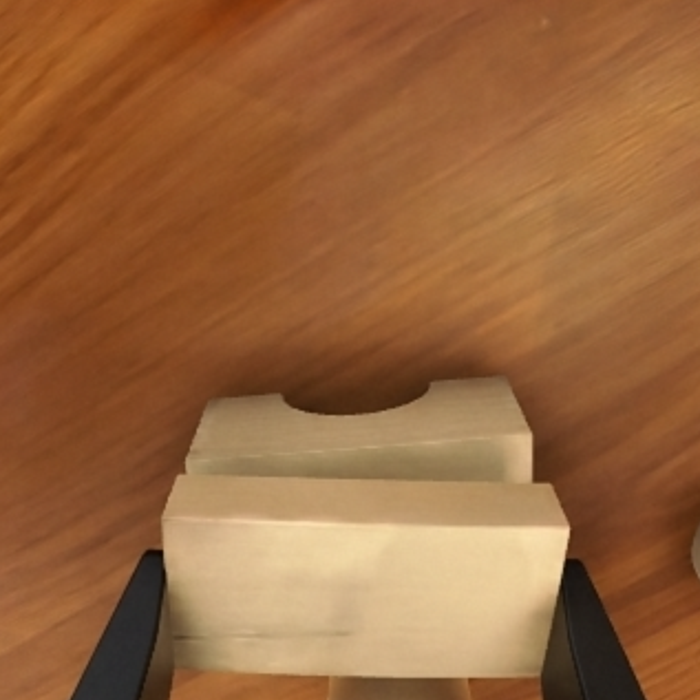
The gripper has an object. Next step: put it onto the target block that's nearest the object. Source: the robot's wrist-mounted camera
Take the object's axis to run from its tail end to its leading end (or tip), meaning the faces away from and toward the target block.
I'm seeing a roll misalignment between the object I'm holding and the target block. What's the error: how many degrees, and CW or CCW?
7° CW
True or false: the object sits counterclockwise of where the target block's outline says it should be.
False.
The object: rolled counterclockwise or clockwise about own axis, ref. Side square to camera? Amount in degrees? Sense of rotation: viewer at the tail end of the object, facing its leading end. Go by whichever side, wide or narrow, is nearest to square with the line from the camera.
Clockwise, 4°
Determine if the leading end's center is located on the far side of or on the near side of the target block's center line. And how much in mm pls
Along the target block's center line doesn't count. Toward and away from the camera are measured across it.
Near side, 1 mm
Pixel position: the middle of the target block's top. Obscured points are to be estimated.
[363, 522]
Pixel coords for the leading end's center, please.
[362, 555]
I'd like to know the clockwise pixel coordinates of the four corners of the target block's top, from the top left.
[181, 460], [533, 432], [531, 577], [208, 600]
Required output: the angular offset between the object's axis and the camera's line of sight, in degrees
33°
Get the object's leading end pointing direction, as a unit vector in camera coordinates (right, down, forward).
[0.05, -0.41, 0.91]
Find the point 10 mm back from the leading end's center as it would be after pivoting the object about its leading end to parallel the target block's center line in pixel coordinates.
[362, 589]
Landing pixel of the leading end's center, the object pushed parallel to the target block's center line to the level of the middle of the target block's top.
[361, 519]
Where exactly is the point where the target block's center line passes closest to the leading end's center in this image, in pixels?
[364, 558]
